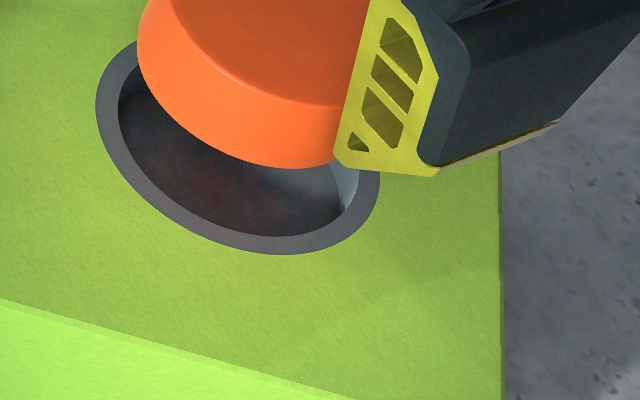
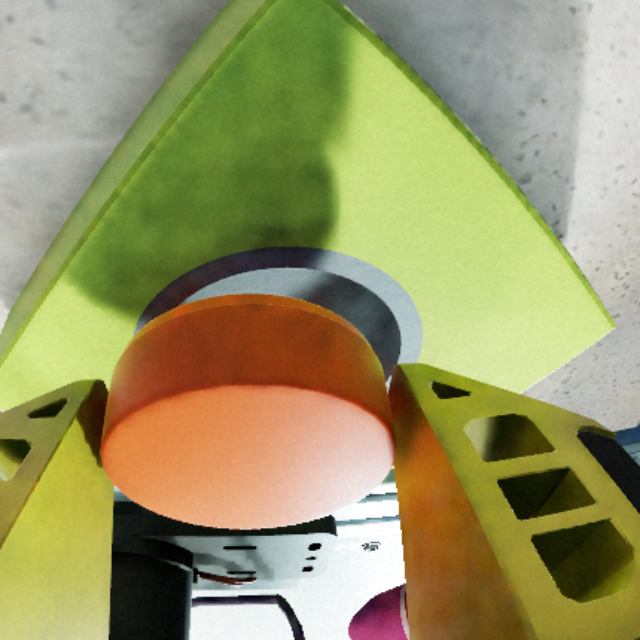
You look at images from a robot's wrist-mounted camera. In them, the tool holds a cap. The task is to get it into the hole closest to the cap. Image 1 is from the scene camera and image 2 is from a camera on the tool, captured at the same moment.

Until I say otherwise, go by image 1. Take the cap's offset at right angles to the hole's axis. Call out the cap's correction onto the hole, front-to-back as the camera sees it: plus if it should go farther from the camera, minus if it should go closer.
-7 mm
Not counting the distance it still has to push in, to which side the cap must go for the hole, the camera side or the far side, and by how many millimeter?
To the camera side, 7 mm.
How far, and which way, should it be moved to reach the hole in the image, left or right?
3 mm right
